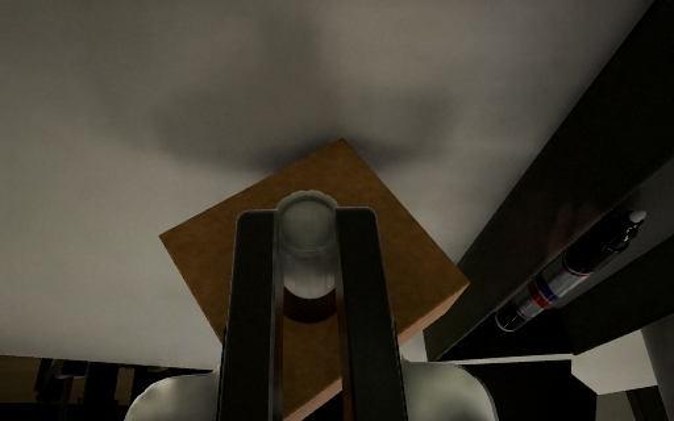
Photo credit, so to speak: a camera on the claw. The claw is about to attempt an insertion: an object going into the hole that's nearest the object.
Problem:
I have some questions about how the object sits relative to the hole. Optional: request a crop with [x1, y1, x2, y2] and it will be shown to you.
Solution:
[190, 150, 430, 390]
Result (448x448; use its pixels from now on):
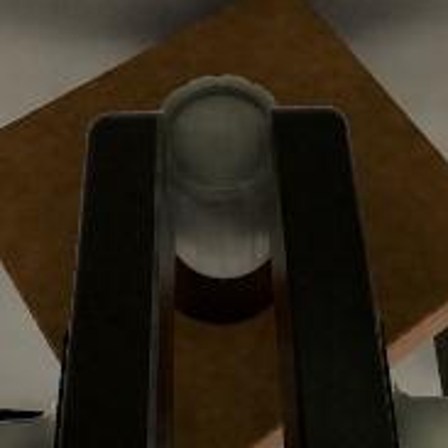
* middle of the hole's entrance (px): (221, 252)
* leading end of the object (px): (225, 221)
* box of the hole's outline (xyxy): [148, 186, 293, 324]
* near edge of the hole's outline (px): (222, 324)
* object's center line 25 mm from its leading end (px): (221, 147)
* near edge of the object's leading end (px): (225, 279)
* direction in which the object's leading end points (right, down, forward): [-0.04, 0.40, 0.91]
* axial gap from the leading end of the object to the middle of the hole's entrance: 10.1 mm
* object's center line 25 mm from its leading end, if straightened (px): (224, 123)
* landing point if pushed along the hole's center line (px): (225, 251)
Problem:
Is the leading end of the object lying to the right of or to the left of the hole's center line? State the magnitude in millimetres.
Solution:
right, 0.5 mm
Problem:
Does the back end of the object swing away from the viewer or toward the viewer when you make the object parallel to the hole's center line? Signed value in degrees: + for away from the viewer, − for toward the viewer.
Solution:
+5.9
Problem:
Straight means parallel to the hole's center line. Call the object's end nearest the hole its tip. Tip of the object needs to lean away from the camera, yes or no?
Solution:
No
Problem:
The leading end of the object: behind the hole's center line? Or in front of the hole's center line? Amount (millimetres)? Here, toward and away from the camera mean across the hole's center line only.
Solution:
behind, 0.2 mm
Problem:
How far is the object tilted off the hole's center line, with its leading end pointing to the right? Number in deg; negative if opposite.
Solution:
+0.9
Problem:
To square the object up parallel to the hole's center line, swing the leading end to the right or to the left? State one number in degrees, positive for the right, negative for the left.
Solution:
-0.9
